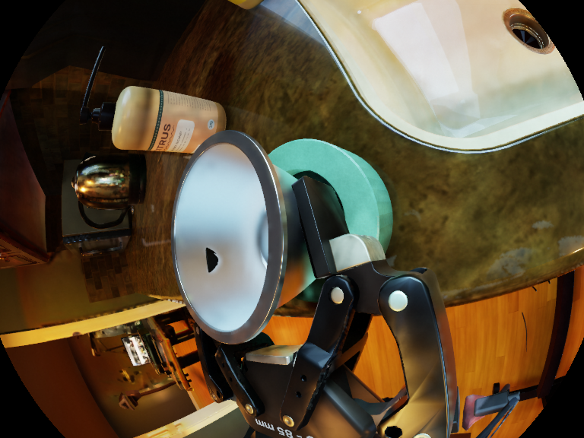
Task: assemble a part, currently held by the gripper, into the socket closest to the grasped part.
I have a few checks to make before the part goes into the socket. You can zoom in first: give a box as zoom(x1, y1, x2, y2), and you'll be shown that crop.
zoom(160, 90, 380, 310)
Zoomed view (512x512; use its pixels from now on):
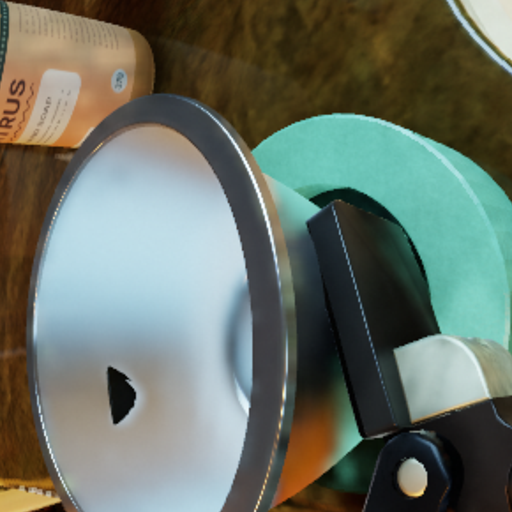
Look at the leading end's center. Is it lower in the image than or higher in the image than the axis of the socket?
lower
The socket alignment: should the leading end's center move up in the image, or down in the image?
up
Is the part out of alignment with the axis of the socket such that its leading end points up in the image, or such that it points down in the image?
down
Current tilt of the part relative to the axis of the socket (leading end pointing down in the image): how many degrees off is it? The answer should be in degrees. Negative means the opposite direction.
8
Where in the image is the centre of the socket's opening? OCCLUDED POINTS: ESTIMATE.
x=317, y=309
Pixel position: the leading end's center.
x=306, y=340
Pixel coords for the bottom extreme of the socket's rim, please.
x=341, y=431
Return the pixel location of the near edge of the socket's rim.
x=428, y=284
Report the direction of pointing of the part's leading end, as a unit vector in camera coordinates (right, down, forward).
[0.64, 0.05, 0.77]
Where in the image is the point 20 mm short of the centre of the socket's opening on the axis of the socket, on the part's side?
x=265, y=318
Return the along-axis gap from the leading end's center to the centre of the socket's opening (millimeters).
5.9 mm
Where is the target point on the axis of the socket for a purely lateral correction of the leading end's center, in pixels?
x=303, y=312
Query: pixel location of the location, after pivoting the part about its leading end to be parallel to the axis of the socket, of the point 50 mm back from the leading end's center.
x=140, y=378
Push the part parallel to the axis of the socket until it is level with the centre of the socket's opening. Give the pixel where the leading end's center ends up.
x=320, y=337
